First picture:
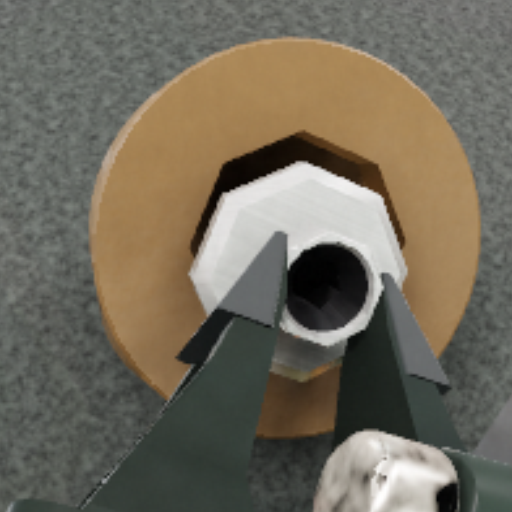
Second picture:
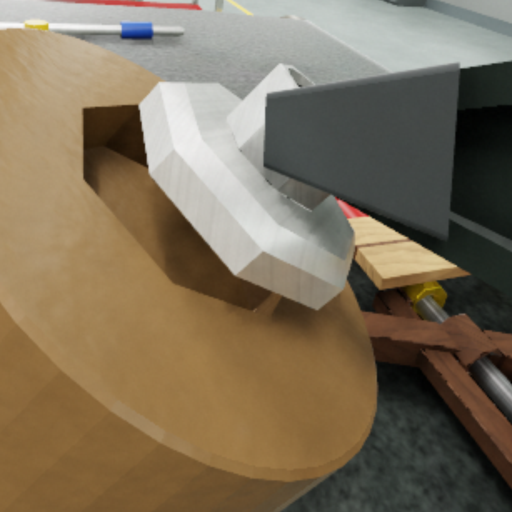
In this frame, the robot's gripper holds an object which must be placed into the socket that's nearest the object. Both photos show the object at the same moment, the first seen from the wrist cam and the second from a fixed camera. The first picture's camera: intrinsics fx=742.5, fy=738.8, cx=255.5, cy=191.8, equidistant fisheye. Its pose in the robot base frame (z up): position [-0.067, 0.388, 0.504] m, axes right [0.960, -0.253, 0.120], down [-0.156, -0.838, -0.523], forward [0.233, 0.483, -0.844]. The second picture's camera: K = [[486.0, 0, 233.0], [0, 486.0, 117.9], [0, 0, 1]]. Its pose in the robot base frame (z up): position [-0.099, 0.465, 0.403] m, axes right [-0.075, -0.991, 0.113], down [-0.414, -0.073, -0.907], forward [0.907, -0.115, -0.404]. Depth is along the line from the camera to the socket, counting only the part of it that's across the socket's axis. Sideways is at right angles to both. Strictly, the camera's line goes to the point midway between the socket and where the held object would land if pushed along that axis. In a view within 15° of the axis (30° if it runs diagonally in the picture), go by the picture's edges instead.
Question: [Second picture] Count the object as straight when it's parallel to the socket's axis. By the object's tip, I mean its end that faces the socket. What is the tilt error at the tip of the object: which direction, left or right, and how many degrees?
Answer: Left, 2°
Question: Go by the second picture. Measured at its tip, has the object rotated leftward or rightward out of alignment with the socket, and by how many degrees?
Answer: Leftward, 2°
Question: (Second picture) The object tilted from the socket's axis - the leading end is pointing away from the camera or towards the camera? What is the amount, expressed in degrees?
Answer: Away, 1°
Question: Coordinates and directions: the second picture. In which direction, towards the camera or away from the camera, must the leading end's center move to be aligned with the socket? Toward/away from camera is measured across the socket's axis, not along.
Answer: Away
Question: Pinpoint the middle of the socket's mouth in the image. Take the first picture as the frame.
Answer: (302, 244)
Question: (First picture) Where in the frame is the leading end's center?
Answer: (297, 270)
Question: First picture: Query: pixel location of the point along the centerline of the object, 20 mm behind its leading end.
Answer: (324, 287)
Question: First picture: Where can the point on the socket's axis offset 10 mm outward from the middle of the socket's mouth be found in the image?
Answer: (315, 249)
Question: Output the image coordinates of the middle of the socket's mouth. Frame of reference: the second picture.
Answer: (194, 194)
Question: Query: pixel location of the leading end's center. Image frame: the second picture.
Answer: (240, 191)
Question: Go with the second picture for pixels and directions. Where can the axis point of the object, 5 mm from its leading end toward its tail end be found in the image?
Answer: (258, 174)
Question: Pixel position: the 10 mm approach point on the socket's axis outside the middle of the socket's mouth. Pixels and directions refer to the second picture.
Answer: (227, 160)
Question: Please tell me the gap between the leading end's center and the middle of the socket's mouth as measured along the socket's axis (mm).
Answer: 8.1 mm
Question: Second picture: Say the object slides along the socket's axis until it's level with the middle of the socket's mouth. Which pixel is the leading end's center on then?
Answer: (212, 219)
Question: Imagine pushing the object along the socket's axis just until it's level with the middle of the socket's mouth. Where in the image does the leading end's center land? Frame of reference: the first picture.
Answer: (287, 265)
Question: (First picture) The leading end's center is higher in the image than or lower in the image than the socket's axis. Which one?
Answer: Lower
